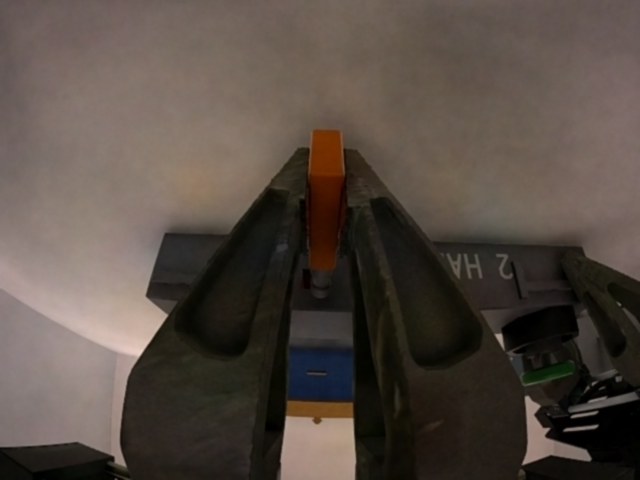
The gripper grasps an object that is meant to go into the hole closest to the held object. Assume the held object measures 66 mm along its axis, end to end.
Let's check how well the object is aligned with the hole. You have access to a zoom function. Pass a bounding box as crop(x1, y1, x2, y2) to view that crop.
crop(260, 230, 360, 330)
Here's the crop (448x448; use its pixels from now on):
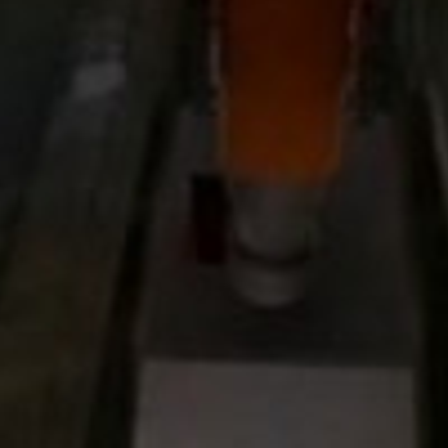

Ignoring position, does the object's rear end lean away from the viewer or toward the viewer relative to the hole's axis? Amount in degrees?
away, 6.9°

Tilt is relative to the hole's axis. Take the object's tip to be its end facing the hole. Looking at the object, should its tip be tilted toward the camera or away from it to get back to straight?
away

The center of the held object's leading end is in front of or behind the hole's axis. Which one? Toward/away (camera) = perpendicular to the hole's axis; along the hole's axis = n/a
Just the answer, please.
in front

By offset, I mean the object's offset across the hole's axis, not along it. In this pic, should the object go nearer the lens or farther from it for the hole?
Farther

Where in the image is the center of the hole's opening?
(233, 220)

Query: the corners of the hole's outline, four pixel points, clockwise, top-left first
(187, 174), (285, 177), (282, 267), (181, 264)

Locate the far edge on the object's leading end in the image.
(269, 232)

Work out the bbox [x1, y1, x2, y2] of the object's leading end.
[225, 232, 315, 308]

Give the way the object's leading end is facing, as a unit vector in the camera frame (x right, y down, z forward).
[-0.02, 0.64, 0.77]

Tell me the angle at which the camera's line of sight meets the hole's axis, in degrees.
25.5°

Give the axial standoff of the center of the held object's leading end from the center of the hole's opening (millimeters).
4.8 mm

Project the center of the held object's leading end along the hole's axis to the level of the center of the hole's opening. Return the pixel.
(270, 290)
